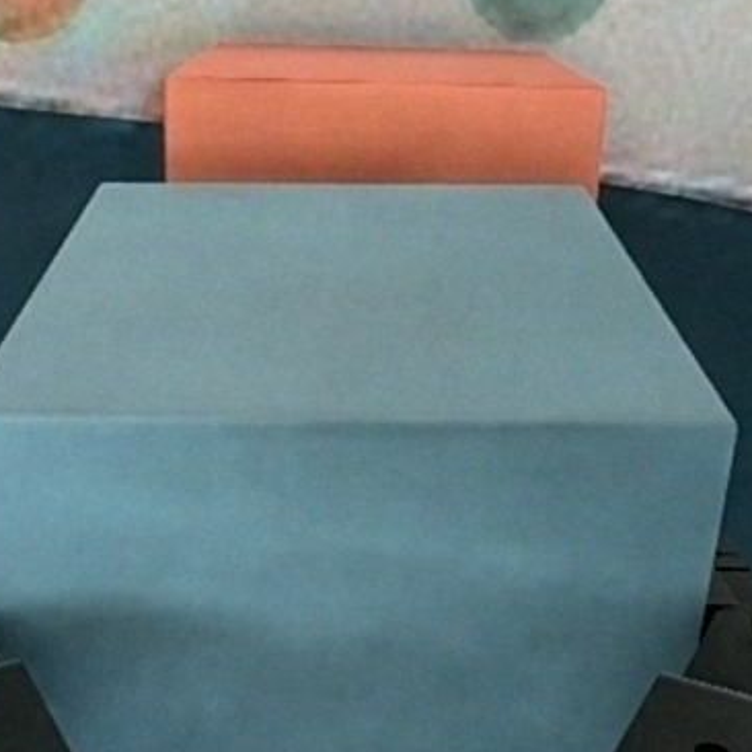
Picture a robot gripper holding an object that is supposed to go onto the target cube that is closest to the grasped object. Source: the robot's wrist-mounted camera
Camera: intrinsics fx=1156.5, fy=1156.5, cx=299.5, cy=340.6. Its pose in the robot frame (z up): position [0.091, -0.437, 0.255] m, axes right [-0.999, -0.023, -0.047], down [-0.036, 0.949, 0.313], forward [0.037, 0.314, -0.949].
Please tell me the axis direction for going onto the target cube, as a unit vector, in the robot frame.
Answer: [0.00, 0.00, -1.00]
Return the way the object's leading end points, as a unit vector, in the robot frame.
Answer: [0.02, -0.13, -0.99]
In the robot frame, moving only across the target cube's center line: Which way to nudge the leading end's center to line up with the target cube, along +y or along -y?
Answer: -y
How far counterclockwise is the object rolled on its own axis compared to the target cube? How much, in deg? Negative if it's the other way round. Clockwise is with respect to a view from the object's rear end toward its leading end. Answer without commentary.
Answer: 1
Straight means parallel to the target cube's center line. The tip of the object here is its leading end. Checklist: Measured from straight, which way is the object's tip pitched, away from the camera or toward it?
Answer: The tip is pitched 7° toward the camera.
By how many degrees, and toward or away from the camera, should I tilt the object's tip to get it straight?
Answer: 7 degrees, away from the camera.
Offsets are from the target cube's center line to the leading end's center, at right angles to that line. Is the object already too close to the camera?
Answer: No
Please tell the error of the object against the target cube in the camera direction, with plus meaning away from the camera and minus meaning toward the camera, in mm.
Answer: +12.0 mm
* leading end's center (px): (338, 398)
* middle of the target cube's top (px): (375, 295)
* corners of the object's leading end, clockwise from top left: (99, 180), (584, 183), (542, 584), (131, 577)
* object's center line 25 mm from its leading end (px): (337, 485)
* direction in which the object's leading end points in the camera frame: [0.03, -0.43, 0.90]
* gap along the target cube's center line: 16.2 mm
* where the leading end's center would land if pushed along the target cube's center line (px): (339, 363)
